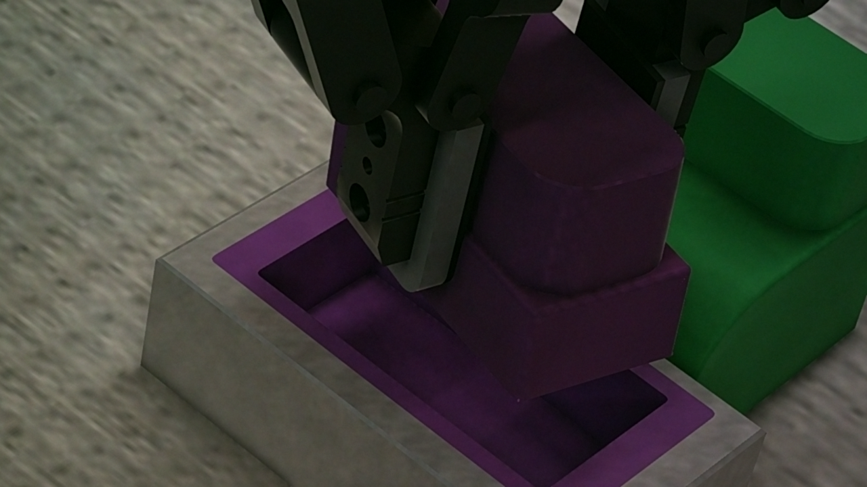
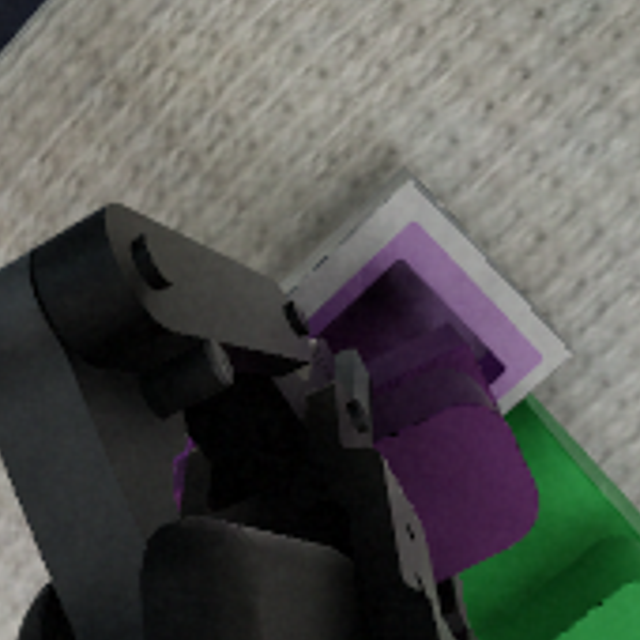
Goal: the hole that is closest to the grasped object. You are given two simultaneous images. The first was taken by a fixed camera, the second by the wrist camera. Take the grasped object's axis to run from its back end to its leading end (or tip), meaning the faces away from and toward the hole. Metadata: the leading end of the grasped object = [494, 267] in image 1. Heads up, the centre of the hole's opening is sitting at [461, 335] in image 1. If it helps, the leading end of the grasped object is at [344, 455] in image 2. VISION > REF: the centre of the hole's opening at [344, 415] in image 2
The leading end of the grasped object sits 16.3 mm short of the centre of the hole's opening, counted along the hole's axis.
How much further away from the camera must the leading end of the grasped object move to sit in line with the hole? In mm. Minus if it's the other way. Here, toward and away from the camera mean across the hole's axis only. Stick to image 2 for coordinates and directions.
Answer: -3

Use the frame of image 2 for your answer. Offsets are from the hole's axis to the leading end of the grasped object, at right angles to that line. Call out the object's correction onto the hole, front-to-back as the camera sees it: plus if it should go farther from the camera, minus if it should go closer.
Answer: -3 mm

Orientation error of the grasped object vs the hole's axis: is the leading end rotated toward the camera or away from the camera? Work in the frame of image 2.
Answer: Away

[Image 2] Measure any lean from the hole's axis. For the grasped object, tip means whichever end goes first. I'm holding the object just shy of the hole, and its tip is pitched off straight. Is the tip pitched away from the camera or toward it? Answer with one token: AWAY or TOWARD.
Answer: AWAY

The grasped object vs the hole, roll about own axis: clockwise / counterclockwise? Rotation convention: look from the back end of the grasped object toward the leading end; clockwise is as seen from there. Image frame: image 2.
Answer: Clockwise

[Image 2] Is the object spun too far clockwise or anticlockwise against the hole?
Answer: clockwise

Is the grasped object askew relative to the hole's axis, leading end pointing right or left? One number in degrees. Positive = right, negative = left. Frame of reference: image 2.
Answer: -4

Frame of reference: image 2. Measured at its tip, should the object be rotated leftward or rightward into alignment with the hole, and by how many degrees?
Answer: Rightward, 4°
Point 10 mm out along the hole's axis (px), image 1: [471, 293]
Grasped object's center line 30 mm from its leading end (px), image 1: [520, 122]
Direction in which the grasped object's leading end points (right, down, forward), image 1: [-0.13, 0.79, 0.60]
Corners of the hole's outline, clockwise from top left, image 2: [187, 460], [400, 256], [508, 369], [295, 557]
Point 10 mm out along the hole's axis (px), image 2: [344, 432]
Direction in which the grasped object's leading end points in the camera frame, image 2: [-0.07, -0.34, 0.94]
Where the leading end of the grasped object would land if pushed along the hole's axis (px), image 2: [345, 427]
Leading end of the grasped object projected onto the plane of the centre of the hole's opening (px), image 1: [477, 336]
